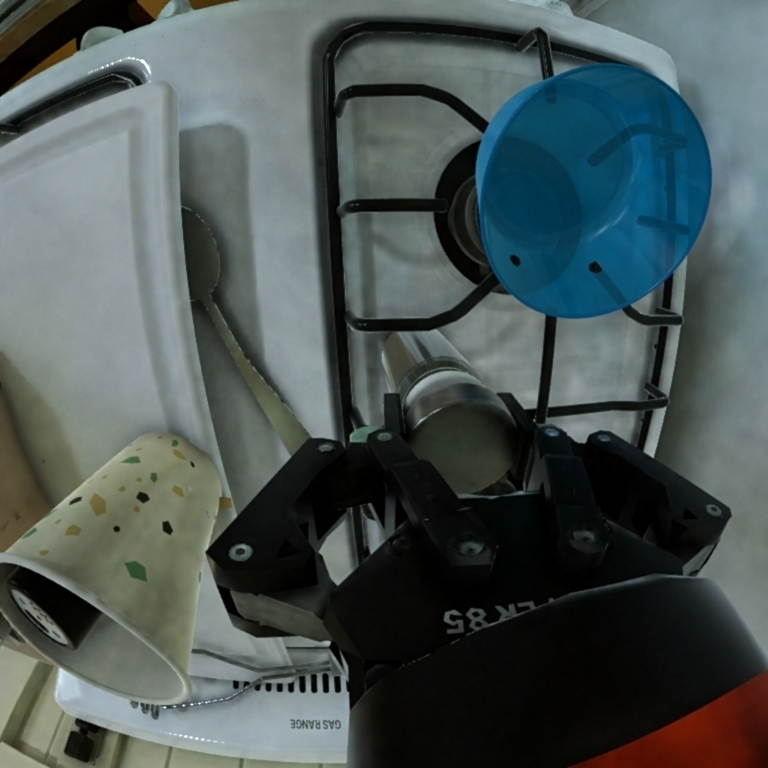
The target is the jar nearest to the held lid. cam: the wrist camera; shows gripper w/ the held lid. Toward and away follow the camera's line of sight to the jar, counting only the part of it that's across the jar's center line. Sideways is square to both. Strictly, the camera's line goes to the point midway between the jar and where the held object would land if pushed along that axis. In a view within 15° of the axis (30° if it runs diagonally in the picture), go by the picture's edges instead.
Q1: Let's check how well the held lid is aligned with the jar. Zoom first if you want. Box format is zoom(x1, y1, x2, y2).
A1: zoom(410, 360, 580, 530)
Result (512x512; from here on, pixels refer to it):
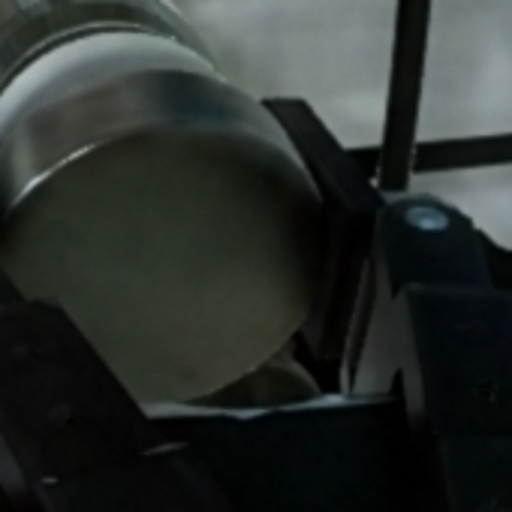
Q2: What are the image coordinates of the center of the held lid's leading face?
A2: (138, 215)
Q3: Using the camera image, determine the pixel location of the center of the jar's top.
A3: (121, 180)
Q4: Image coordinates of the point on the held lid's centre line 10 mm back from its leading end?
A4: (153, 261)
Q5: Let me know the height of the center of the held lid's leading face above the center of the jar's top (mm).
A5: 10.2 mm
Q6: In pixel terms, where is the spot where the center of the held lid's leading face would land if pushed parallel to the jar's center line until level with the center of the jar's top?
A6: (120, 181)
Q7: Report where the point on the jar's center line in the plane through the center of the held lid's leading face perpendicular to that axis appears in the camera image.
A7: (139, 214)
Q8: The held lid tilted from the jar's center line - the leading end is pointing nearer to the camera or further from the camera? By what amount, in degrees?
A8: Nearer, 5°
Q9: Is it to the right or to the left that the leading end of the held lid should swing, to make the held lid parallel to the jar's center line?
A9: Left
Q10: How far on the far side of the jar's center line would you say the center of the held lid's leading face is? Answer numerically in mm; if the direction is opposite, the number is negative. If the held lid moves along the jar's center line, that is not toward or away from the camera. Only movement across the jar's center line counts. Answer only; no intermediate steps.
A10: 0.1
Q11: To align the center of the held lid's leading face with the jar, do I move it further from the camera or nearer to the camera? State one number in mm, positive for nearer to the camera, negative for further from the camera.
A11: 0.1
